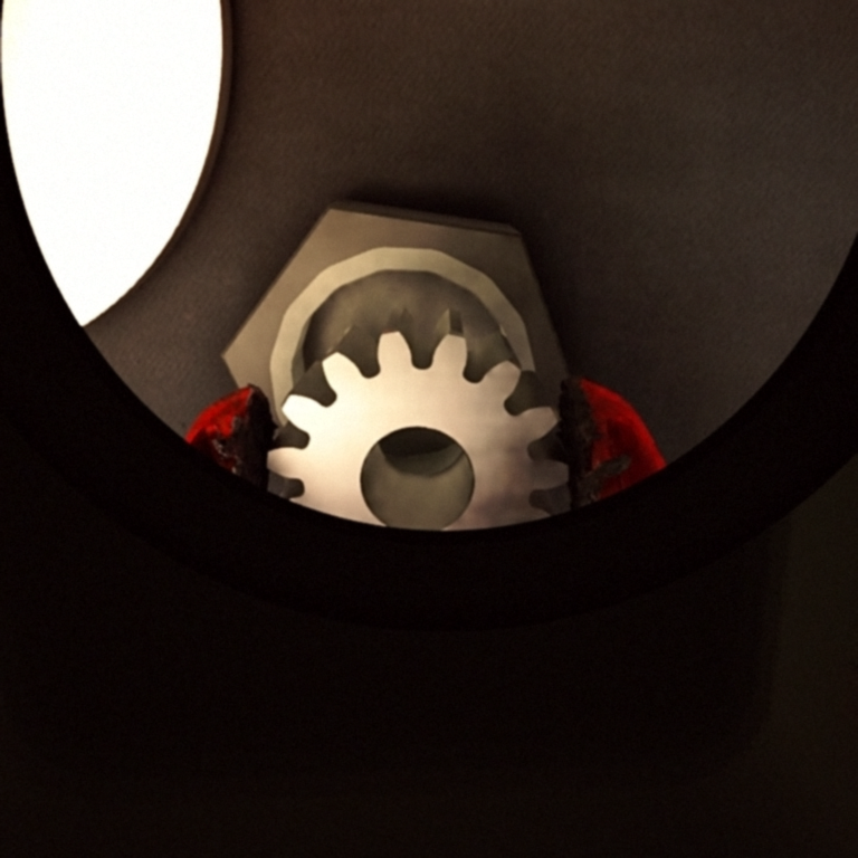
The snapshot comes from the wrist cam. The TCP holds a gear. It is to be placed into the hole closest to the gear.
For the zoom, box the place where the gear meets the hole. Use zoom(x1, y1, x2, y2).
zoom(250, 230, 650, 630)
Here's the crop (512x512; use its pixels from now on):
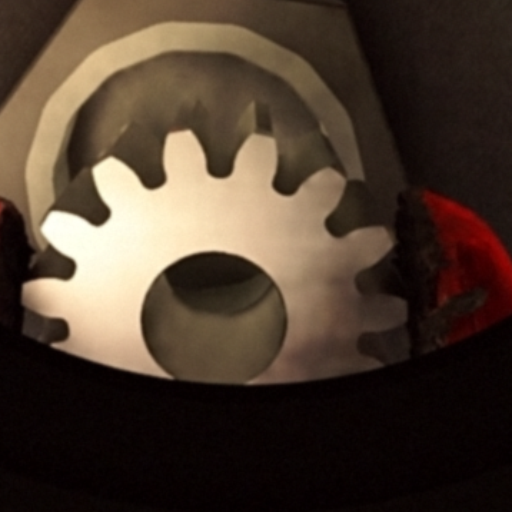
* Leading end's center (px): x=219, y=258
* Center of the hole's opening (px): x=195, y=193
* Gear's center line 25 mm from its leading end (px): x=213, y=320
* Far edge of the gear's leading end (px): x=212, y=406
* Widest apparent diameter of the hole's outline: 284 px
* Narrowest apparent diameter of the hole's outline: 272 px
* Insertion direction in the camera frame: [-0.01, -0.33, 0.94]
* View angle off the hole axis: 15.9 degrees
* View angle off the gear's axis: 15.8 degrees
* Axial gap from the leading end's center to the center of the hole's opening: 22.5 mm
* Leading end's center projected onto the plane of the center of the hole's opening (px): x=219, y=209
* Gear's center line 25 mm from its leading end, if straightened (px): x=219, y=335
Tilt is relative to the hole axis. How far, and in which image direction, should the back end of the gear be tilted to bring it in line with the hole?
1.5° to the right
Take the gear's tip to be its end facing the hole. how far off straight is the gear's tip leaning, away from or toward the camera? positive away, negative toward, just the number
+3.8°
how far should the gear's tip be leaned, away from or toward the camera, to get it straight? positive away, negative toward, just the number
-3.8°
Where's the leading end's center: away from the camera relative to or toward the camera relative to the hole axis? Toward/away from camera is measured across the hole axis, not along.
Away
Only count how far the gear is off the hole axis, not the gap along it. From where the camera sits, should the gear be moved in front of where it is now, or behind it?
in front
